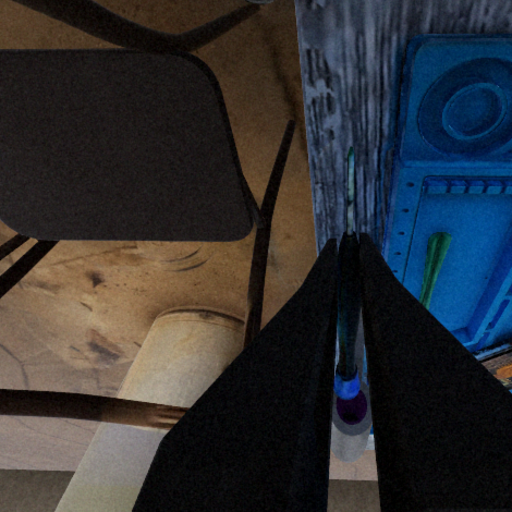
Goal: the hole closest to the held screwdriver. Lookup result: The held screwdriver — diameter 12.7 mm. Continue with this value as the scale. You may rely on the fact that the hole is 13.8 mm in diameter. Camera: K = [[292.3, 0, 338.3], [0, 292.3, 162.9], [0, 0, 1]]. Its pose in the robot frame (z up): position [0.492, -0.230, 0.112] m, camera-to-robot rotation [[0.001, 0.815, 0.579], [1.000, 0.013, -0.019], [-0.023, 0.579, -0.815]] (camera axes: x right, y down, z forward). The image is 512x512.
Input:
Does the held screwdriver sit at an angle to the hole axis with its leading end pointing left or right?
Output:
Right
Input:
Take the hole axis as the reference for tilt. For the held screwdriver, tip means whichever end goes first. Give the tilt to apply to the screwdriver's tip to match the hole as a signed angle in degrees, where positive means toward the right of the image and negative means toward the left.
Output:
-2.7°
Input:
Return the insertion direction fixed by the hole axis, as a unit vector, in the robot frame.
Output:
[1.00, -0.02, 0.00]
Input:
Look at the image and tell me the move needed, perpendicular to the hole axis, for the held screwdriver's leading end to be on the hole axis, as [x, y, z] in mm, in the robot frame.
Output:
[0.1, 3.4, 0.4]
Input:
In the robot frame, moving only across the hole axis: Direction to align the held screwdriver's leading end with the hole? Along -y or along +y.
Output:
+y
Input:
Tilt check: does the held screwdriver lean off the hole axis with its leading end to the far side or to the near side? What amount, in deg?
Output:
14.2 degrees to the near side
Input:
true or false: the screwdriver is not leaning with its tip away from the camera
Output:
true
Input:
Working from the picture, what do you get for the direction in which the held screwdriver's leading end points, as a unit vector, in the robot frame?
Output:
[0.97, 0.00, 0.25]
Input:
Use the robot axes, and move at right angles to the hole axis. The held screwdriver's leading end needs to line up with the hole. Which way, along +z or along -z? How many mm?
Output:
0 mm
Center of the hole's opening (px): (351, 404)
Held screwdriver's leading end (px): (346, 386)
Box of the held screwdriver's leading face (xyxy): [332, 372, 360, 401]
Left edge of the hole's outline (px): (338, 401)
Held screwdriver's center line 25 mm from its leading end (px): (347, 348)
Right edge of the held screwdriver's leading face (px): (359, 388)
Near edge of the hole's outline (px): (350, 421)
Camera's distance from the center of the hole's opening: 19.7 cm
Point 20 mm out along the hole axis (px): (353, 390)
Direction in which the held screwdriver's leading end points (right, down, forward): [0.00, 0.93, 0.36]
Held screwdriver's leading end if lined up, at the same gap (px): (353, 387)
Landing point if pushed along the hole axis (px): (345, 403)
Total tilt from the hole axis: 14.5 degrees
